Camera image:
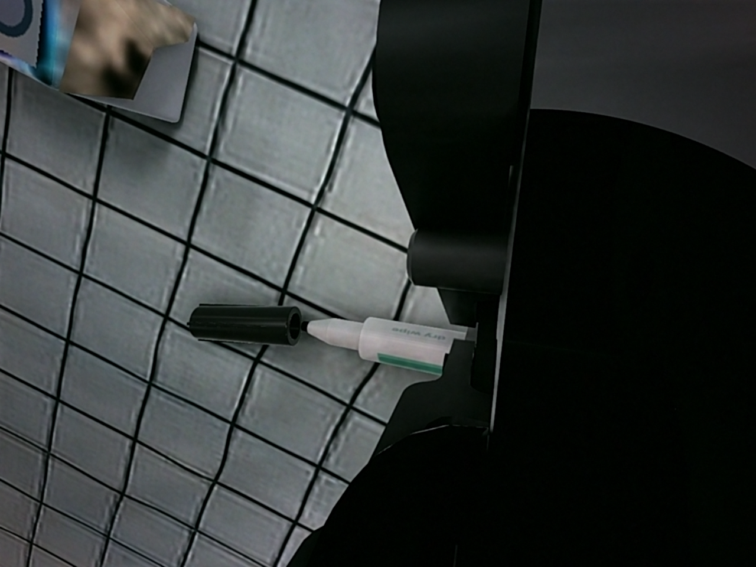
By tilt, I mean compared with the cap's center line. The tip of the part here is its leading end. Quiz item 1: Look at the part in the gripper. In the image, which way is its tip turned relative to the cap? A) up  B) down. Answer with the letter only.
A
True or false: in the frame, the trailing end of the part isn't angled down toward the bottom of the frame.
False
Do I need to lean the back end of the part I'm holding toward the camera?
No.
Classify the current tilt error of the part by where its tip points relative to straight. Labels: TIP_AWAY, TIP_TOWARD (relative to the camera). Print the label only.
TIP_AWAY
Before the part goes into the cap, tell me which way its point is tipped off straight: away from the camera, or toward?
Away
